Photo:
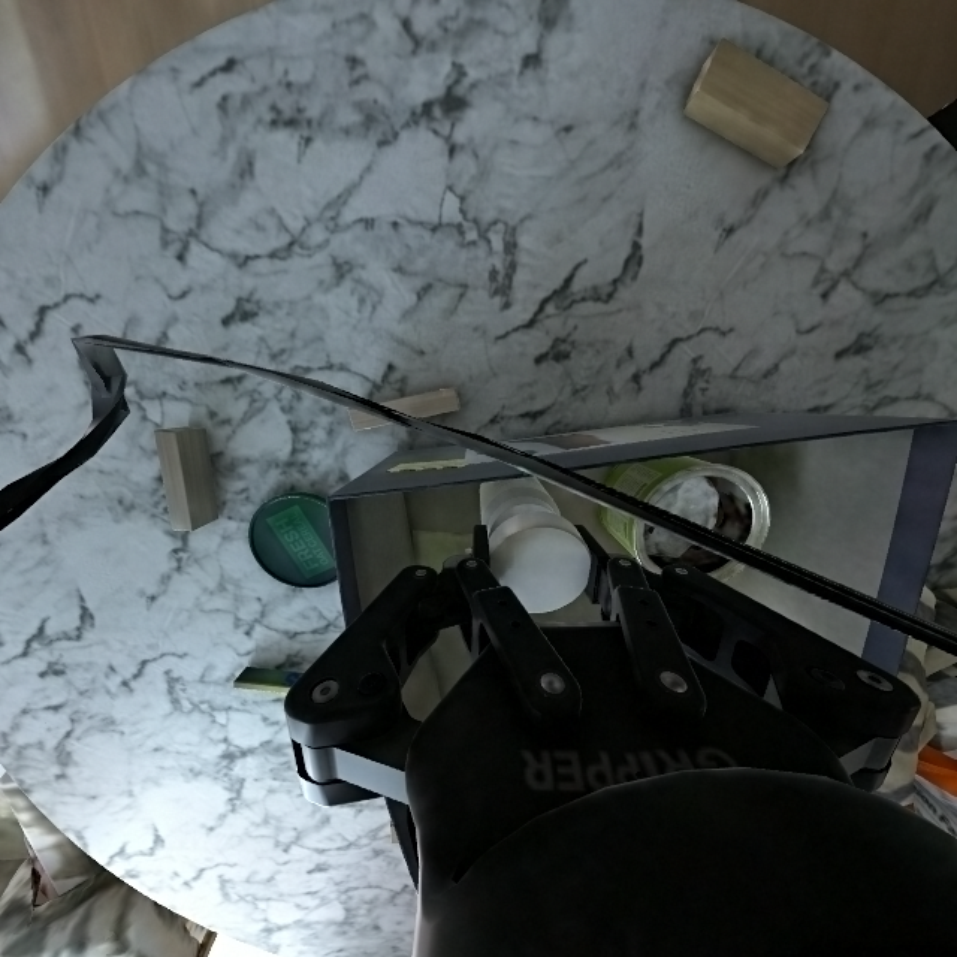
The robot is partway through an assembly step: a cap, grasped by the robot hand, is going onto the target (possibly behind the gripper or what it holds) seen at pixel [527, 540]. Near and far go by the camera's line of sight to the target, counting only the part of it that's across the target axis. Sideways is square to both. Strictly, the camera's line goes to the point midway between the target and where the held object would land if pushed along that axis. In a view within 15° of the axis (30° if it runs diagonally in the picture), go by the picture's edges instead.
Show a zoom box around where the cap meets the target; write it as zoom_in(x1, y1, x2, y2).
zoom_in(450, 480, 600, 630)
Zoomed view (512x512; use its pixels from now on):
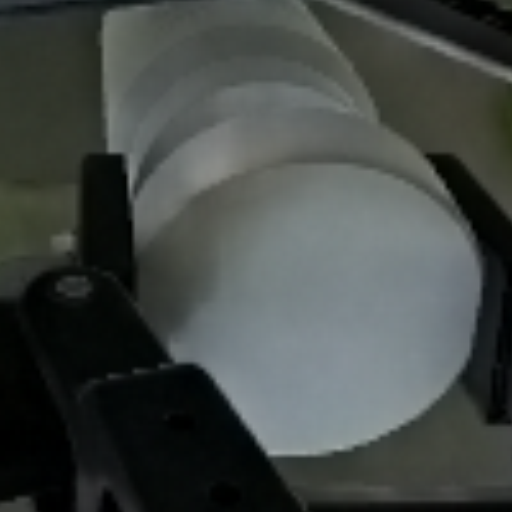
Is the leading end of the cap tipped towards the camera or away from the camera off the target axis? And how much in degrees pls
6° towards
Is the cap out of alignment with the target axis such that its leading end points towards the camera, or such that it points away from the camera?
towards
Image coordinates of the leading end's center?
(286, 256)
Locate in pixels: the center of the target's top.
(263, 206)
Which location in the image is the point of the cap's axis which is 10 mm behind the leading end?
(301, 302)
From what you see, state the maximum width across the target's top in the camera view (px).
267
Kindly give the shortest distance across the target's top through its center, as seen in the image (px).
237
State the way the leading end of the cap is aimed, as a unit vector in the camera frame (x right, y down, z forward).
[-0.02, -0.36, 0.93]
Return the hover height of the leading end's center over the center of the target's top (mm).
16.7
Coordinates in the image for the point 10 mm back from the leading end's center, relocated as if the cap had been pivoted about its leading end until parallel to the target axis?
(301, 295)
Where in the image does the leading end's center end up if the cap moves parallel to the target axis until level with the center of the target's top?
(266, 202)
